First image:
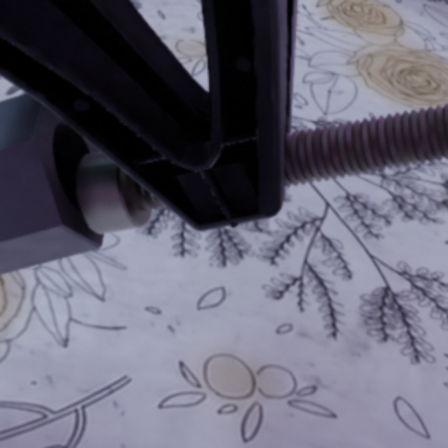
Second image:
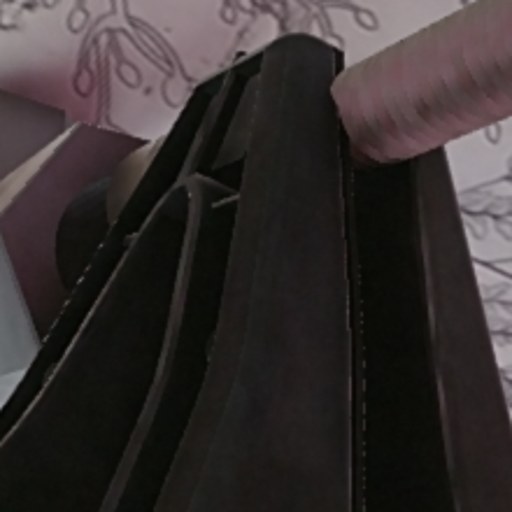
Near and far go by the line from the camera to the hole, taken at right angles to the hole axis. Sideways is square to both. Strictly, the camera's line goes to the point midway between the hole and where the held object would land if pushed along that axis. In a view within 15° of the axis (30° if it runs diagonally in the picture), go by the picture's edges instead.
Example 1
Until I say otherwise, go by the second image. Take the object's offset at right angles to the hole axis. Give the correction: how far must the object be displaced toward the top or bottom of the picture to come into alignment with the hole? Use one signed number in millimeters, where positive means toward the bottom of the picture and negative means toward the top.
+2.1 mm
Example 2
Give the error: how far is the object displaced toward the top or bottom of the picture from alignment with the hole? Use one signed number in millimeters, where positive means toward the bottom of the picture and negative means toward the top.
-2.1 mm
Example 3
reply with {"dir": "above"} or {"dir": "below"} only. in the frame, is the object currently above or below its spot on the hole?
{"dir": "above"}
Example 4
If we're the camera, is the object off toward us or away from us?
away from us
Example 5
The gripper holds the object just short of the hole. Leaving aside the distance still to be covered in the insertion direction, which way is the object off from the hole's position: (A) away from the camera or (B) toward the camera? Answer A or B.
A
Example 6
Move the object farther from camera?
No
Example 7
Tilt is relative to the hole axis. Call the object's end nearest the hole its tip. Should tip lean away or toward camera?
away
